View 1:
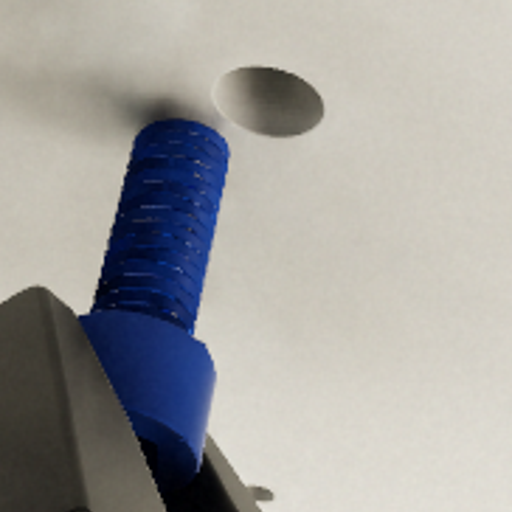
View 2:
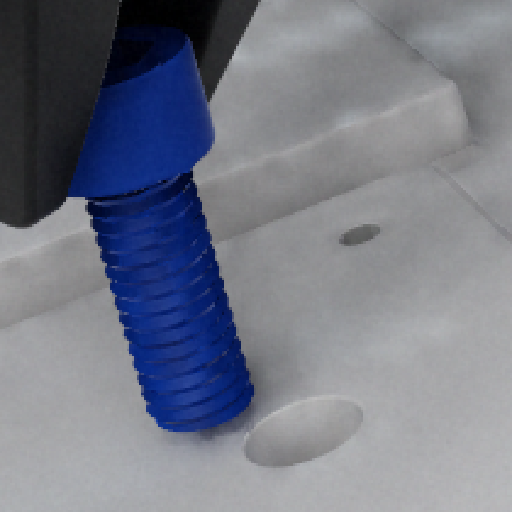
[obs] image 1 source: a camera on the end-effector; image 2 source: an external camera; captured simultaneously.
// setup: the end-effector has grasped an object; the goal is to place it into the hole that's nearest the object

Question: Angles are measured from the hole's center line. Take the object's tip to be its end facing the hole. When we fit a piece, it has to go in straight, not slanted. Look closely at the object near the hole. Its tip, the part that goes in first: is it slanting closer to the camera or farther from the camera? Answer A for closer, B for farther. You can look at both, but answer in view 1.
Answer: B

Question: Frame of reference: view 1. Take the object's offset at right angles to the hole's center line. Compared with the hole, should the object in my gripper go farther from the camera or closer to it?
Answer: It should go closer to the camera.

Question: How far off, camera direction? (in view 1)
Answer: 7 mm too far from the camera.

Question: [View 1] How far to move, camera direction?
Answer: 7 mm toward the camera.

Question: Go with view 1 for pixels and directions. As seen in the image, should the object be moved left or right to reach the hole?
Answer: Right

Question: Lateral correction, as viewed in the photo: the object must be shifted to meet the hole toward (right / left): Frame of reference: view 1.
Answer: Right
